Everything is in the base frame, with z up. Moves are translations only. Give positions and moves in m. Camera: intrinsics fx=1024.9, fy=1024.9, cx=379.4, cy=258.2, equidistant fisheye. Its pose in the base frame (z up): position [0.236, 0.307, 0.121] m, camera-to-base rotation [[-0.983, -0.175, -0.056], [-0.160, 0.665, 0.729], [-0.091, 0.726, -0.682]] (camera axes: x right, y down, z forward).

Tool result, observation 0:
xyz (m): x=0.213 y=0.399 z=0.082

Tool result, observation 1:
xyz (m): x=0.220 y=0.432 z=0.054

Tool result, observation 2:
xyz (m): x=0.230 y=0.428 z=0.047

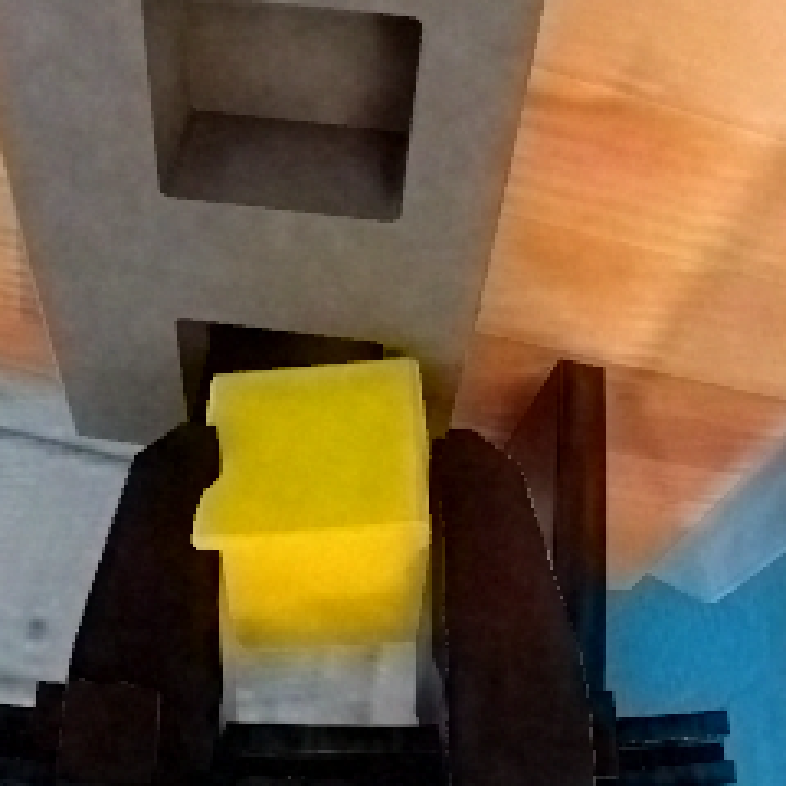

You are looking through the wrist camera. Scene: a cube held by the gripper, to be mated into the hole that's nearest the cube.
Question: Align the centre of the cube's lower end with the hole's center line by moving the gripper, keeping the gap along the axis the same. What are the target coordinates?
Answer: x=0.238 y=0.428 z=0.047

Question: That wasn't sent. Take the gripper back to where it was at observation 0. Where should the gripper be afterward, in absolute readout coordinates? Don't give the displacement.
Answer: x=0.213 y=0.399 z=0.082
